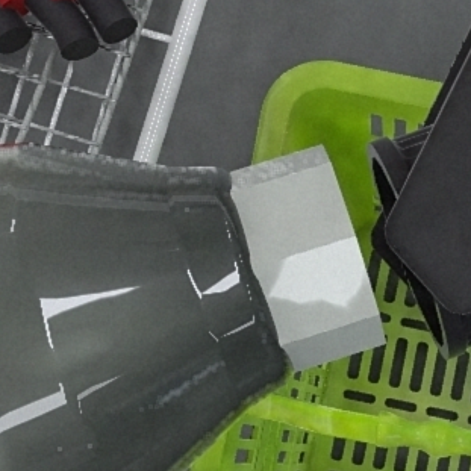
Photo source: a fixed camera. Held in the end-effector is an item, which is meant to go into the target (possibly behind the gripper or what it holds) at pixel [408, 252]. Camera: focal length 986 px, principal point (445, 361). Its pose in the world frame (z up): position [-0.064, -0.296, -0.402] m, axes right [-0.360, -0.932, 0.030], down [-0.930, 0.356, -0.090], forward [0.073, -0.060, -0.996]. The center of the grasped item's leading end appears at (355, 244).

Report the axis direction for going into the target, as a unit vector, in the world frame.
[0.00, -1.00, -0.02]

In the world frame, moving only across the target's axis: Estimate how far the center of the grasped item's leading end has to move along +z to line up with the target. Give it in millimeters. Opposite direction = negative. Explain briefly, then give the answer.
Move down in the image ≈ 3.5 mm, along [-0.98, 0.00, -0.20]
Move farther from the camera ≈ 9.9 mm, along [0.20, 0.02, -0.98]
z: 3.5 × -0.2 + 9.9 × -0.98 = -10.4 mm
=> -10.4

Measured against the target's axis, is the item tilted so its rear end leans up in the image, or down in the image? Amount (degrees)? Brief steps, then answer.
Leading end at (355, 244)
30 mm back along its center line: (130, 313)
If it were straight, that would be at (134, 325)
The difference has a component of 12.9 px up in the image
At about 7.93 px/mm, that's 12.9 / 7.93 = 1.6 mm
Its rear end leans asin(1.6 / 30) = 3° that way, so its leading end points down in the image
=> 3 degrees up

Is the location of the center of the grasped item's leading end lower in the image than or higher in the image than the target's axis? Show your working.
Leading end at (355, 244), target at (408, 252)
Gap along the axis ≈ 6.9 mm
Pushed straight in, it lands at (405, 226)
Its miss has a component of 26.0 px up in the image
Scale that way ≈ 7.43 px/mm
Offset = 26.0 / 7.43 = 3.5 mm
=> higher

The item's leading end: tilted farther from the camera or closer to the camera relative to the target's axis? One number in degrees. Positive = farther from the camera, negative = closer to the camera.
-1
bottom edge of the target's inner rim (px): (443, 346)
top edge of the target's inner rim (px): (372, 155)
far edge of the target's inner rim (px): (400, 254)
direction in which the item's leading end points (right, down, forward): [0.95, -0.30, 0.08]
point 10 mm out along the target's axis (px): (341, 277)
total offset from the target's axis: 10.5 mm
